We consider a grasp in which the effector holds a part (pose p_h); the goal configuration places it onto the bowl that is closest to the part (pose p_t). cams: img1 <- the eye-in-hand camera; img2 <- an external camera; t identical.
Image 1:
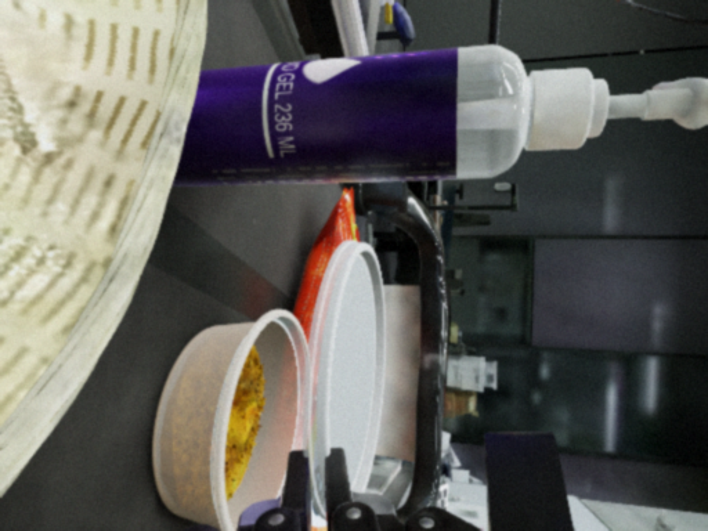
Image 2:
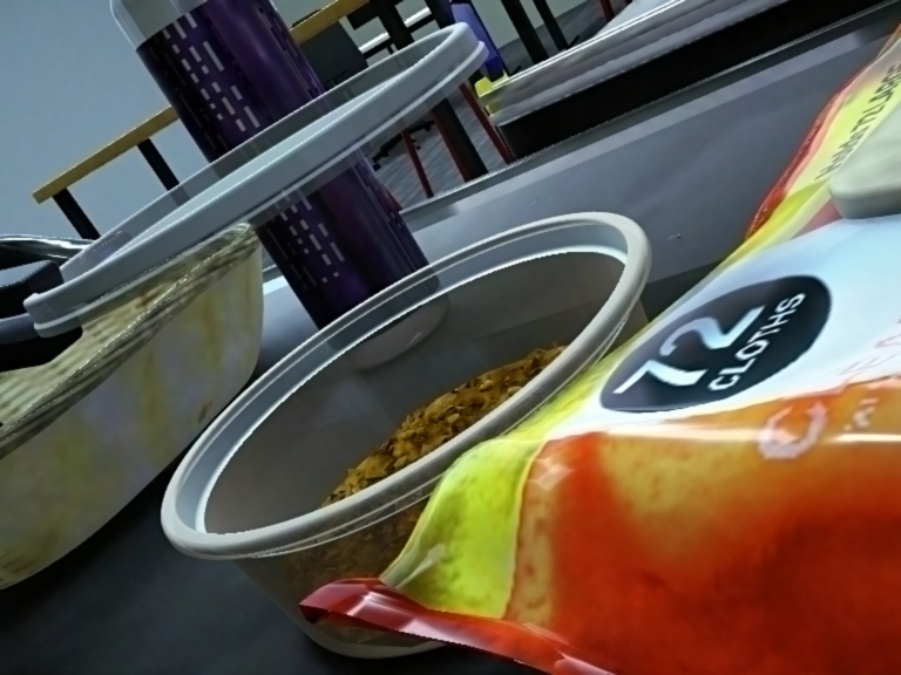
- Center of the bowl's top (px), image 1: (277, 422)
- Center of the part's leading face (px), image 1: (347, 371)
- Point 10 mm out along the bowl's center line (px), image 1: (295, 424)
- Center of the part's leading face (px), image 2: (265, 185)
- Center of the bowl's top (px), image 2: (393, 357)
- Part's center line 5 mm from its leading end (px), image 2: (253, 167)
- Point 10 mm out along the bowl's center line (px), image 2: (369, 319)
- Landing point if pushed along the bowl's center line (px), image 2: (356, 328)
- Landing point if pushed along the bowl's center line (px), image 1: (264, 365)
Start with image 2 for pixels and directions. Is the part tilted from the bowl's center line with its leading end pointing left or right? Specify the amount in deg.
1° right
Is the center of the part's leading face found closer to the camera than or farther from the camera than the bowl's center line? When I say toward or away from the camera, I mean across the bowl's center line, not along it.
Farther
